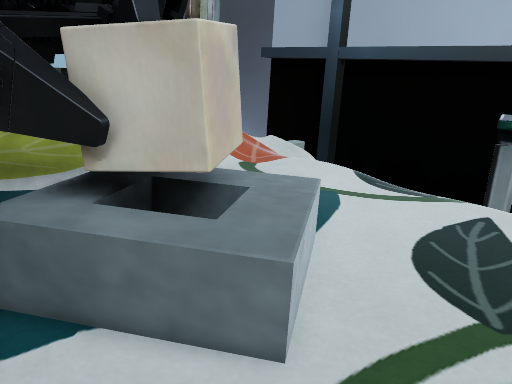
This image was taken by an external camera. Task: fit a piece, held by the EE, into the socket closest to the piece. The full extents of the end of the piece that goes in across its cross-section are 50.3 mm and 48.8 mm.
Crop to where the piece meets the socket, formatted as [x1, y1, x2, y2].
[50, 0, 360, 310]
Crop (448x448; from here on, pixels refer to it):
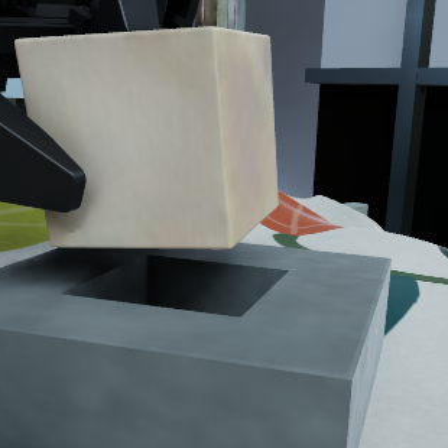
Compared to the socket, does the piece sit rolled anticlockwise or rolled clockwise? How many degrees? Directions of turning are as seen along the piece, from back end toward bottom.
1.5° anticlockwise
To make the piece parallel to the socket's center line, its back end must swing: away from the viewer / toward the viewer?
away
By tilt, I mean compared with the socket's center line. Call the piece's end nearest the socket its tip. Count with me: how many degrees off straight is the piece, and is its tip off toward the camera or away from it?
2.1 degrees, away from the camera.
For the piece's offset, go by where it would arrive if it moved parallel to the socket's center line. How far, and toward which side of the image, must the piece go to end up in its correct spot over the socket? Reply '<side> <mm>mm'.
right 3.2mm
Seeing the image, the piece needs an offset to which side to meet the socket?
The right
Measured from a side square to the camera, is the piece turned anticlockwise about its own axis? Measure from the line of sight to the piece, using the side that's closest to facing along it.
no
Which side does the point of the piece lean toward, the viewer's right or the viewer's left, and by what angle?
The viewer's right, 6.4°
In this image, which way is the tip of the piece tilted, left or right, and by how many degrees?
Right, 6.4 degrees
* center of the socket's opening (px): (186, 281)
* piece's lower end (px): (175, 225)
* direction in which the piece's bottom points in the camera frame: [0.05, 0.95, 0.32]
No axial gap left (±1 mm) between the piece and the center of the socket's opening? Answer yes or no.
no
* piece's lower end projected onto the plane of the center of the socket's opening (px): (175, 281)
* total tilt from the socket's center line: 6.7°
